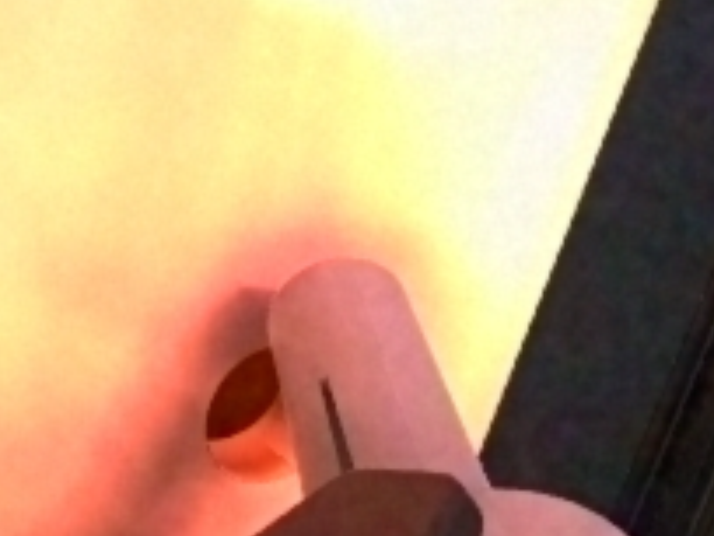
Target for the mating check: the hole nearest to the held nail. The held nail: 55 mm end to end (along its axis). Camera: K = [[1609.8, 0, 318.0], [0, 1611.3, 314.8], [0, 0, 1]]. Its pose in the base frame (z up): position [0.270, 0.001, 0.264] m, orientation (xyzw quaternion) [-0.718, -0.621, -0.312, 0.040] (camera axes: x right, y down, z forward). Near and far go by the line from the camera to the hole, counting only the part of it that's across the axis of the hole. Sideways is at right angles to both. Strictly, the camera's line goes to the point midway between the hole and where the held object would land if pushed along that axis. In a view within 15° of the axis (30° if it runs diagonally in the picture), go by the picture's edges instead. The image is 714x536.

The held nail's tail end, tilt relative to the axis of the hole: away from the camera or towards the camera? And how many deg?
Towards, 6°
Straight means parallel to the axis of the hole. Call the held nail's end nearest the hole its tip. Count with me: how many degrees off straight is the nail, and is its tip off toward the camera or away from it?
6 degrees, away from the camera.
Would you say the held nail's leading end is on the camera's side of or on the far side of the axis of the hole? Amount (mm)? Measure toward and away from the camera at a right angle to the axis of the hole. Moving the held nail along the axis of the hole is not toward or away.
Camera's side, 9.1 mm
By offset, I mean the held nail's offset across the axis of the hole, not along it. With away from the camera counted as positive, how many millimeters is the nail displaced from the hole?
-9.1 mm
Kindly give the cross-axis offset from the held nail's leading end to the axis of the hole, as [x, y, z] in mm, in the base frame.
[15.0, -2.1, 0.0]
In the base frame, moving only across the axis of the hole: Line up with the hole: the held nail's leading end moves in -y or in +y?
-y
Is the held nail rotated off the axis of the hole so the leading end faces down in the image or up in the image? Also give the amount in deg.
Up, 23°
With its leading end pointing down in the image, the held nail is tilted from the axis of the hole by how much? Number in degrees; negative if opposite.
-23
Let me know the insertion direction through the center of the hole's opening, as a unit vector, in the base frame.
[0.00, 0.00, -1.00]
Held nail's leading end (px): [338, 316]
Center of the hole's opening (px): [272, 414]
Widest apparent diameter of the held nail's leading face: 144 px
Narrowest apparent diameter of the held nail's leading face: 115 px
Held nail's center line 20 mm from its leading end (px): [378, 444]
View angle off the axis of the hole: 37°
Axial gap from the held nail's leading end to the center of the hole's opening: 11.1 mm
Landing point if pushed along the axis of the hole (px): [283, 280]
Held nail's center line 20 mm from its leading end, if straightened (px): [453, 391]
